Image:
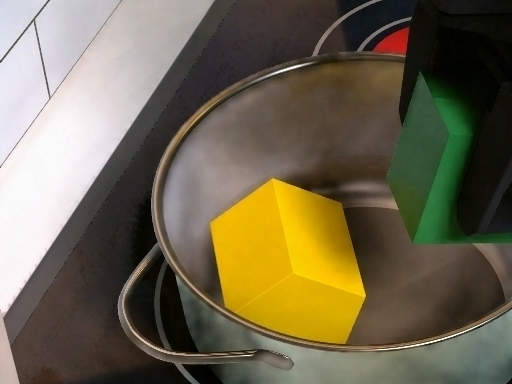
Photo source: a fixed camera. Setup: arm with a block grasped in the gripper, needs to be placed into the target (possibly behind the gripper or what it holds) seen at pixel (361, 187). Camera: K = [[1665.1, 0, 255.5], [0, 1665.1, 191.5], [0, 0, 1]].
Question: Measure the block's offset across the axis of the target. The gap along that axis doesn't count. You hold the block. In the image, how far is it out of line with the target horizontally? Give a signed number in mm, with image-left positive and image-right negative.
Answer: -28.5 mm

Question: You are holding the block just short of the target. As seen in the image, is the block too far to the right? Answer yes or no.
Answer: Yes

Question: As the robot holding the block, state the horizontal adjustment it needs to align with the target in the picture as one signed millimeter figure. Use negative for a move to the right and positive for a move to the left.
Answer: +28.5 mm

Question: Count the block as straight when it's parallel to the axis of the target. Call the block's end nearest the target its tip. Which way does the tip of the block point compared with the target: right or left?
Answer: Left

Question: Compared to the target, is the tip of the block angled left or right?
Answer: Left.

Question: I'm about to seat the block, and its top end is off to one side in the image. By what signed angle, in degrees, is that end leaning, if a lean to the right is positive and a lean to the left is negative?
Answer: 14°

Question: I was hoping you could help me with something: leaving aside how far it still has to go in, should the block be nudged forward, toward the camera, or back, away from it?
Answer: back

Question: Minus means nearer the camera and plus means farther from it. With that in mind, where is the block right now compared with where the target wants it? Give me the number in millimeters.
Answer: -20.4 mm

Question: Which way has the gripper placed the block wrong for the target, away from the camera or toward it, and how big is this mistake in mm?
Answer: Toward the camera, 20.4 mm.

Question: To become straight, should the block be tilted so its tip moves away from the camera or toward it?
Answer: It should be tilted so its tip moves away from the camera.
